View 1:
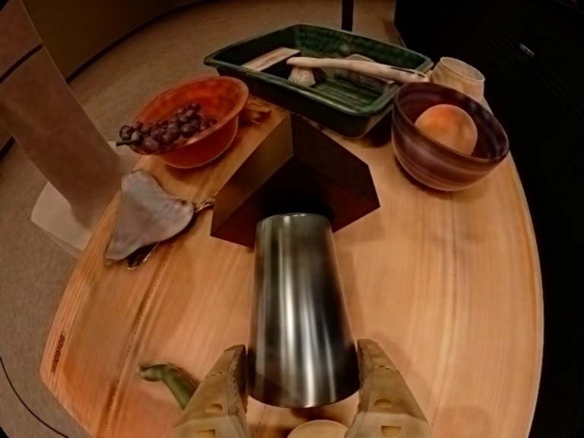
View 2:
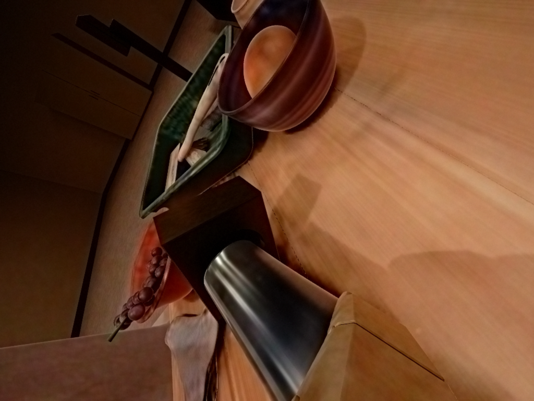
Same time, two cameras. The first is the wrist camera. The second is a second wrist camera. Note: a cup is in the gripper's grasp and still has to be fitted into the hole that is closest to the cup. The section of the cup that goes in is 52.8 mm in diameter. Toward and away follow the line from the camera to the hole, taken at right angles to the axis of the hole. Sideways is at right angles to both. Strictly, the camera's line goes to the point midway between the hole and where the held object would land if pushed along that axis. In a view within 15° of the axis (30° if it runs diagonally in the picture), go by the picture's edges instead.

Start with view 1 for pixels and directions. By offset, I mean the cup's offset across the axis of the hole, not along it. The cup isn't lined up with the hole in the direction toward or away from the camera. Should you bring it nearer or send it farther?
Farther
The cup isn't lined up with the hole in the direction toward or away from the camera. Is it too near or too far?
Too near
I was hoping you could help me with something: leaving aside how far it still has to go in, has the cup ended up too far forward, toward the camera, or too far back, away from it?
forward
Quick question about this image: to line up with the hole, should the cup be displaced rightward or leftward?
It should be displaced rightward.
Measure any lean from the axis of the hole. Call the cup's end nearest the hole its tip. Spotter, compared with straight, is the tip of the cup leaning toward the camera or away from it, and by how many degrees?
Toward the camera, 15.3°
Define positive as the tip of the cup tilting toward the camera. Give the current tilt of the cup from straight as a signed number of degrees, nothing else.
15.3
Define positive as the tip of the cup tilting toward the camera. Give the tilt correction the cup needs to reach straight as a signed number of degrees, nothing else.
-15.3
